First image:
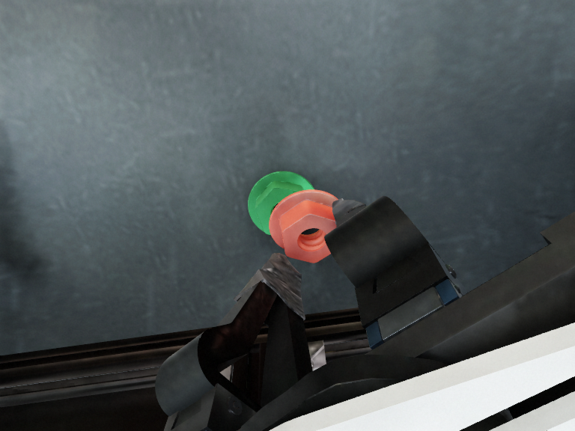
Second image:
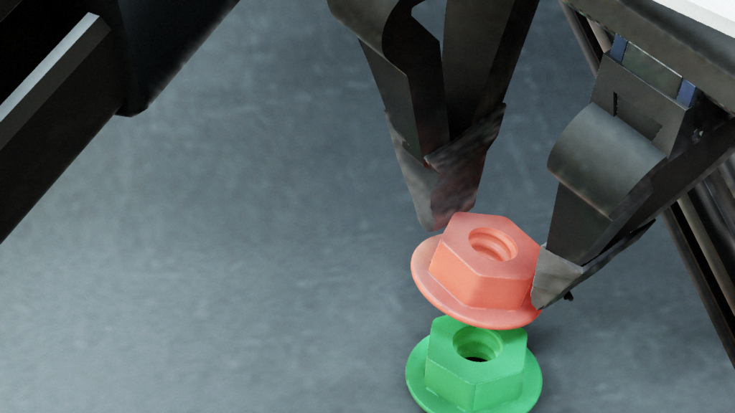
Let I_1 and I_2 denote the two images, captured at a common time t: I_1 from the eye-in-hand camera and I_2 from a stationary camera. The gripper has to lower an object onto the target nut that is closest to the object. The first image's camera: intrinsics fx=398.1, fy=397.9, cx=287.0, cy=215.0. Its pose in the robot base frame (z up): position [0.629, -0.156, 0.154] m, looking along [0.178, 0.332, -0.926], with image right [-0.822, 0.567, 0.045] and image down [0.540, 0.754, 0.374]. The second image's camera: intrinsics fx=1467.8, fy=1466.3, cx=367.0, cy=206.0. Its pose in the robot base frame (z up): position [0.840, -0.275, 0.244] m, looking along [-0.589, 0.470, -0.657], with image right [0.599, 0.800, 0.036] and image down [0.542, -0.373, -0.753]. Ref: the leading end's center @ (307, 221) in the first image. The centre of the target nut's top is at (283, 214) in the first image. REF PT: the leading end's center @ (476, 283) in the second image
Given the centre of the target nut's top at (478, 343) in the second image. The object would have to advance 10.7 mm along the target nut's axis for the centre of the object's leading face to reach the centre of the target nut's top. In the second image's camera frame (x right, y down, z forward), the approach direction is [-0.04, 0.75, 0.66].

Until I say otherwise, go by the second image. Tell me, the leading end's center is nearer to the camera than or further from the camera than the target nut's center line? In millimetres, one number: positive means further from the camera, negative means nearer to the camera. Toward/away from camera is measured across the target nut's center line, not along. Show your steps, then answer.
The second image: leading end at (476, 283), target nut at (478, 343)
The first image: leading end at (307, 221), target nut at (283, 214)
Let g be the gap along the axis, d the offset away from the second image's camera, and s the offset to the right in the second image
s ≈ -2.1 mm
In the second image it looks 14.5 mm out along the axis: 0.69 g + 0.72 d = 14.5
In the first image it looks 10.1 mm across the axis (right is positive): 0.96 d - 0.27 s = 10.1
Solving: g = 10.7 mm, d = 9.9 mm
Answer: 9.9

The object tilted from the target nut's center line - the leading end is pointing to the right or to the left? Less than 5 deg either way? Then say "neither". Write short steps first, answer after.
Leading end at (476, 283)
10 mm back along its center line: (489, 252)
If it were straight, that would be at (480, 253)
The difference has a component of 9.2 px to the right
At about 4.15 px/mm, that's 9.2 / 4.15 = 2.2 mm
Its back end leans asin(2.2 / 10) = 13° that way, so its leading end points to the left
Answer: Left

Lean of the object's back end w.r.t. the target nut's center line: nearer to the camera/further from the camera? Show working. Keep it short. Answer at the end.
Leading end at (476, 283)
10 mm back along its center line: (489, 252)
If it were straight, that would be at (480, 253)
The difference has a component of 2.8 px further from the camera
At about 2.79 px/mm, that's 2.8 / 2.79 = 1.0 mm
Its back end leans asin(1.0 / 10) = 6° that way, so its leading end points nearer to the camera
Answer: Further
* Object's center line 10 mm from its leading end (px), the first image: (311, 236)
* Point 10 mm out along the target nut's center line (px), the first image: (284, 222)
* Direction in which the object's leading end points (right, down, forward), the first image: [-0.10, -0.58, 0.81]
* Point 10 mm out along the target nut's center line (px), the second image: (481, 314)
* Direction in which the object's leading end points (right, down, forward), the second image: [-0.27, 0.77, 0.58]
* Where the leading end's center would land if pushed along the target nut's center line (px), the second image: (473, 313)
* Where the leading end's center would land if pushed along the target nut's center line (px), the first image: (305, 213)
